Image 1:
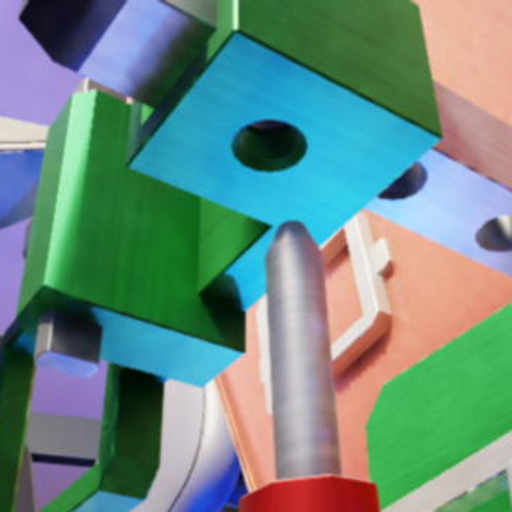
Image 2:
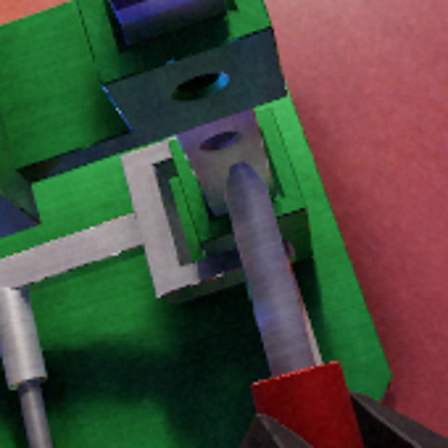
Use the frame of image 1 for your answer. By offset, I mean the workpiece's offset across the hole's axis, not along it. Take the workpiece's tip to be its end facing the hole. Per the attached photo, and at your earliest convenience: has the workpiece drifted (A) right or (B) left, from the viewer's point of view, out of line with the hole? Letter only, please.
A

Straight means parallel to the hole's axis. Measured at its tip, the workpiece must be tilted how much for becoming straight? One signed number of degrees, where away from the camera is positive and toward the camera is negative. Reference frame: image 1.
+5°

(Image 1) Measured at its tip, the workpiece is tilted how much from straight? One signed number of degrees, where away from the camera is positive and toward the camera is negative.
-5°

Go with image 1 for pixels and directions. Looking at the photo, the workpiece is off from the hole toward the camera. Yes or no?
Yes
